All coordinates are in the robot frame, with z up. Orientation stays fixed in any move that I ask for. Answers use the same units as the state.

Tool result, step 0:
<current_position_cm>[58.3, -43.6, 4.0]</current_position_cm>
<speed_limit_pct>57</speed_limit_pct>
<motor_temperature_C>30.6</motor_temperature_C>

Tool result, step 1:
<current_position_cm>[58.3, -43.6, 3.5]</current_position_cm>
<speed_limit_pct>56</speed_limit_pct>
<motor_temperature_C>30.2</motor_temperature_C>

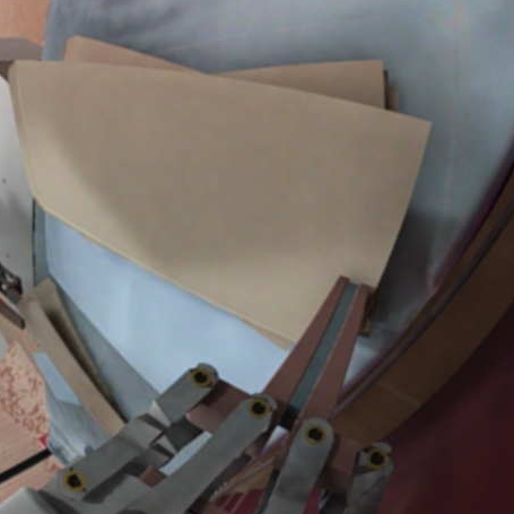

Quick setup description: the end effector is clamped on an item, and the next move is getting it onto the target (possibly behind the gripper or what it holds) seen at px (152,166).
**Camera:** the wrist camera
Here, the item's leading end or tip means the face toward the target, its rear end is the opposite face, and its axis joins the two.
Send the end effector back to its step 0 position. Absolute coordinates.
[58.3, -43.6, 4.0]

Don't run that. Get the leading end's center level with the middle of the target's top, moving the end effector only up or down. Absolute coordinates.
[58.3, -43.6, 0.9]
